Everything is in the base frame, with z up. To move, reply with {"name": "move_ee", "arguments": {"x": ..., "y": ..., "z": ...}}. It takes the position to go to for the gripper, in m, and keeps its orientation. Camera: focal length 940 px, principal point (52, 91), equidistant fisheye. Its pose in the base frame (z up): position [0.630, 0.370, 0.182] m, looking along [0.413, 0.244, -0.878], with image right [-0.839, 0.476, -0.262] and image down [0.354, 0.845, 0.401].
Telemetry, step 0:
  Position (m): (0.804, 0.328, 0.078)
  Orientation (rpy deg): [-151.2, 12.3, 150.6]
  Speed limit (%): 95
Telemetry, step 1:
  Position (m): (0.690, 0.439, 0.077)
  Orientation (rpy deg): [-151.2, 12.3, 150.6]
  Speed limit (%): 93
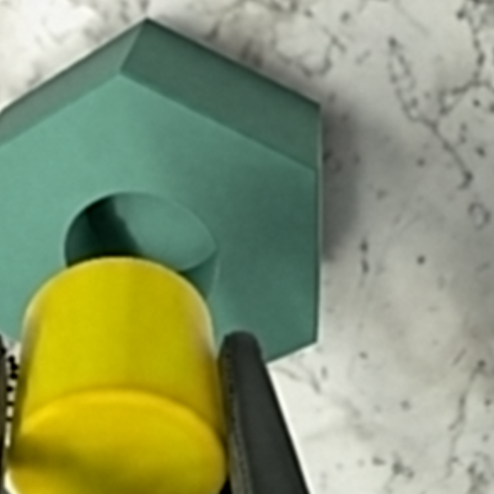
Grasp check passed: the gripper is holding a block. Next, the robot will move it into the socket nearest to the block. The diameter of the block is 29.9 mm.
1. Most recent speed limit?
93%
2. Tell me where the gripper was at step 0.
(0.804, 0.328, 0.078)
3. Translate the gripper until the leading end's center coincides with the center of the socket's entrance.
{"name": "move_ee", "arguments": {"x": 0.698, "y": 0.448, "z": 0.040}}
